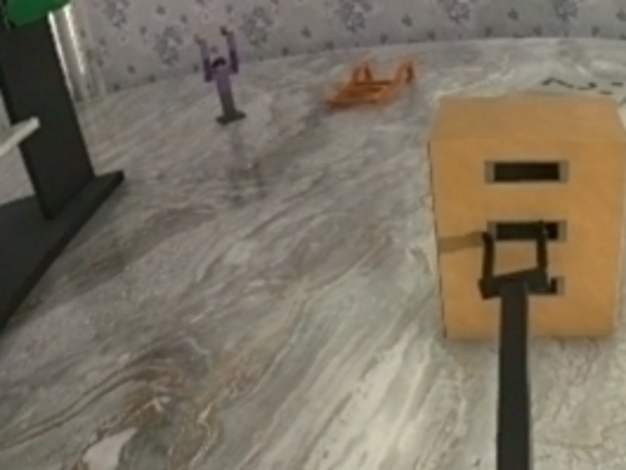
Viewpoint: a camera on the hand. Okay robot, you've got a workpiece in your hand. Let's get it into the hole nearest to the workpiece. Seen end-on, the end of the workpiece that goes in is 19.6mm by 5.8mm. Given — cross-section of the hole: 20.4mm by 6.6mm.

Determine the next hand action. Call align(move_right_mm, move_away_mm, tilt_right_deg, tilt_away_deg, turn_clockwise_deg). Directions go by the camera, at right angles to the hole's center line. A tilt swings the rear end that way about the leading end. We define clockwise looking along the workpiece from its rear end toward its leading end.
align(4.0, -0.1, 0, 1, 12)
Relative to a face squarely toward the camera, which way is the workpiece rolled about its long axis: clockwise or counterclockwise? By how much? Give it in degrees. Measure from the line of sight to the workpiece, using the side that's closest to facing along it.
13° counterclockwise
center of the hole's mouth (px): [526, 231]
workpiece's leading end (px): [514, 232]
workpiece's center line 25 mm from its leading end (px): [514, 270]
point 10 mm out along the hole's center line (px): [527, 245]
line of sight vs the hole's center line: 27°
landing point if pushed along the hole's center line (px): [514, 231]
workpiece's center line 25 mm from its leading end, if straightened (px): [514, 271]
